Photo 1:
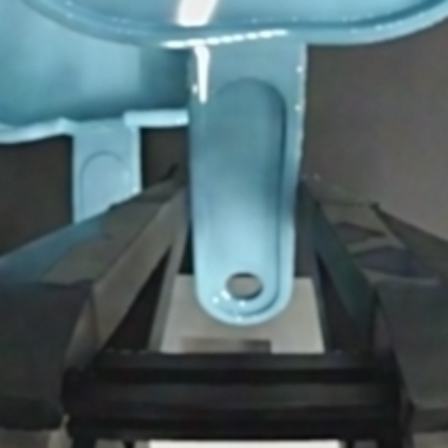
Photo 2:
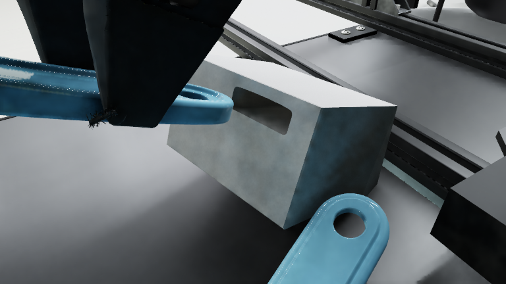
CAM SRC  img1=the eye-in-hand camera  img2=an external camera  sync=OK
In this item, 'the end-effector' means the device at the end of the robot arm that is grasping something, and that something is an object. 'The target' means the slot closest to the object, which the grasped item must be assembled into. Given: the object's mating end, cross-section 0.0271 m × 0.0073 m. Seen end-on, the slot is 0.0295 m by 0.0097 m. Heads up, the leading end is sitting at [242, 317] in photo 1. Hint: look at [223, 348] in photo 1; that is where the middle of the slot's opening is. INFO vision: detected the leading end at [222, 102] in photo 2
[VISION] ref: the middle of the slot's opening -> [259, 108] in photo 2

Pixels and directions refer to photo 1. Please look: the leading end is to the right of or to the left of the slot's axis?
Right
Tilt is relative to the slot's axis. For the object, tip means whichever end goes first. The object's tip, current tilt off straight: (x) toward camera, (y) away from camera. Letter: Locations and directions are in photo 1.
y
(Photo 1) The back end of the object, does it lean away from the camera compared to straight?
No
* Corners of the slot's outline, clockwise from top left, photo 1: [177, 335], [271, 339], [271, 360], [174, 357]
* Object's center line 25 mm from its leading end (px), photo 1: [244, 252]
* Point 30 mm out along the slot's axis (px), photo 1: [223, 271]
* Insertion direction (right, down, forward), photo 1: [-0.04, 0.86, 0.51]
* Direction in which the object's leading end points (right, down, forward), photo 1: [-0.04, 0.82, 0.57]
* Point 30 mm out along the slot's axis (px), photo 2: [192, 110]
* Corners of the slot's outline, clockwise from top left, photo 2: [234, 84], [293, 109], [285, 136], [229, 107]
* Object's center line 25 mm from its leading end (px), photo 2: [159, 97]
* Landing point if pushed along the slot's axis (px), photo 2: [248, 102]
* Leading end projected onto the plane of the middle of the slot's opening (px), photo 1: [241, 349]
